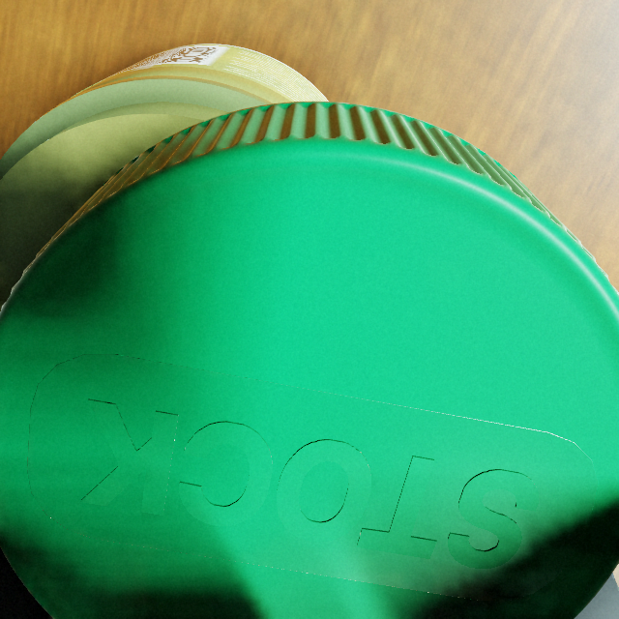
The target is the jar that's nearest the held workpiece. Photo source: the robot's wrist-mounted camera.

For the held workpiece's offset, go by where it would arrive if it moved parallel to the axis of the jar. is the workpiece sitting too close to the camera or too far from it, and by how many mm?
too close to the camera, 5.2 mm
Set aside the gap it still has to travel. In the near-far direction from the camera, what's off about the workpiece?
It's too near the camera.
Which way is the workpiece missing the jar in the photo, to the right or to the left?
It's missing it to the right.
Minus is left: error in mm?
20.6 mm
